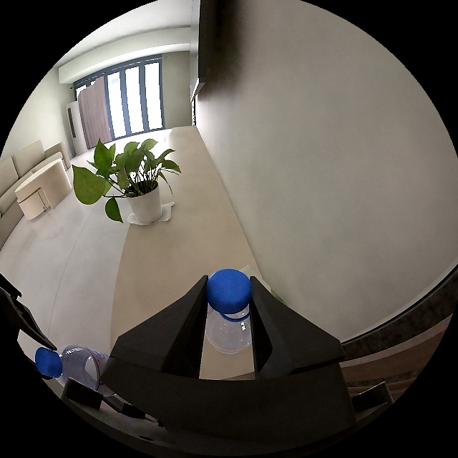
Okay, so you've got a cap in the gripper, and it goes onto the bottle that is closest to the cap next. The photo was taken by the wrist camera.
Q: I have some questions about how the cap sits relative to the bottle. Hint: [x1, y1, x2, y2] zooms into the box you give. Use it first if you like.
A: [170, 250, 270, 350]
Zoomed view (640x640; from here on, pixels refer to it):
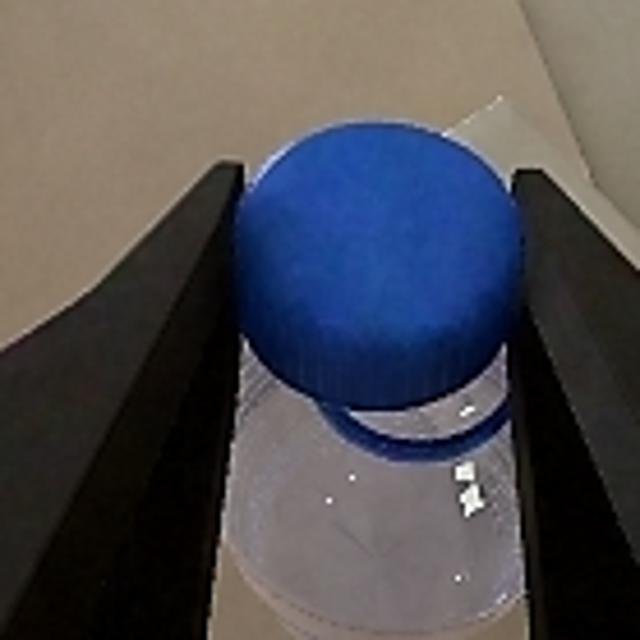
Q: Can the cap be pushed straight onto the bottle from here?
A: No. Tilt the cap's back end 9° toward the viewer, pivoting on its leading end. Move the cap 5.8 mm to the right and 4.3 mm away from the viewer. Then guide it straight on.
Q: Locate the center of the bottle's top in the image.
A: (424, 316)
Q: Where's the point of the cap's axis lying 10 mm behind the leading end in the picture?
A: (377, 239)
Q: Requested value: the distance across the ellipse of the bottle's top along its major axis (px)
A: 213 px
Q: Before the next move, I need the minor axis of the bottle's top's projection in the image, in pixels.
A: 188 px
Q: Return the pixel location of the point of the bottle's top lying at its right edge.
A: (531, 326)
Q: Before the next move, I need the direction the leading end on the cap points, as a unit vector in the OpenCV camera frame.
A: [-0.03, 0.83, 0.56]
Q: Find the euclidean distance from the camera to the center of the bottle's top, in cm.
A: 13.1 cm
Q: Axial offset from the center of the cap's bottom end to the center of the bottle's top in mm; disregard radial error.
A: 15.1 mm
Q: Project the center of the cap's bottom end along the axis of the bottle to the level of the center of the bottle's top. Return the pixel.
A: (371, 342)
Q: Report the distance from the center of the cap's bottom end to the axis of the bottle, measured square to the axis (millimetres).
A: 7.2 mm
